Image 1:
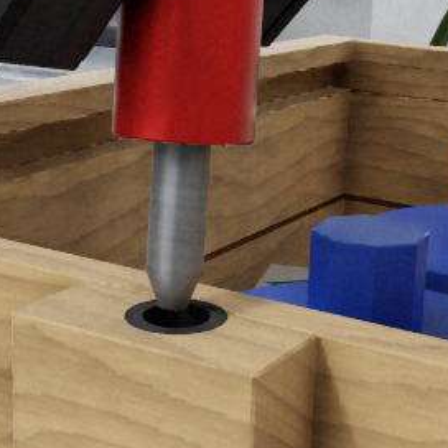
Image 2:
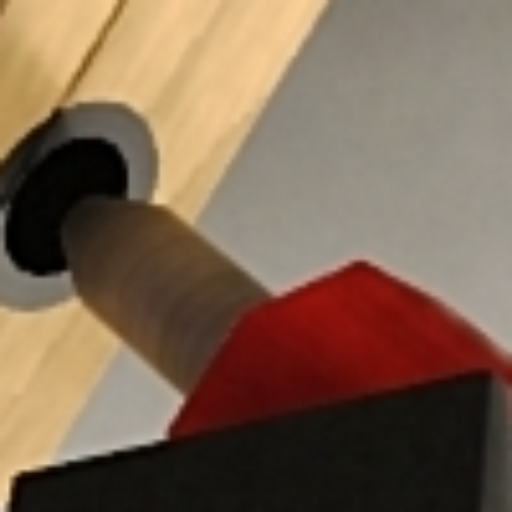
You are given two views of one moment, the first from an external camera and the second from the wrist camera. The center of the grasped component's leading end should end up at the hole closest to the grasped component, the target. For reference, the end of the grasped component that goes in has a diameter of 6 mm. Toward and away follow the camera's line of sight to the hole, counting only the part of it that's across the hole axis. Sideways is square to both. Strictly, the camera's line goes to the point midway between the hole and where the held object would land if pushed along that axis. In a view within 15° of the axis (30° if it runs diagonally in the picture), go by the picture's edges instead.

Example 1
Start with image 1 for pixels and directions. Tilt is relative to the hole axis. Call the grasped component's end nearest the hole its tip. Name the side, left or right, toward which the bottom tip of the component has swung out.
left
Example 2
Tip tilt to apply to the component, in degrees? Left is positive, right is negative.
-2°
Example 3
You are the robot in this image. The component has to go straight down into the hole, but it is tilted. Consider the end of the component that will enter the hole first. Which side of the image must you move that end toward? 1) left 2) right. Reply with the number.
2
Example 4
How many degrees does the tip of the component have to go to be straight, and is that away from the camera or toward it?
8°, away from the camera
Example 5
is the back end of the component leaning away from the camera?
yes
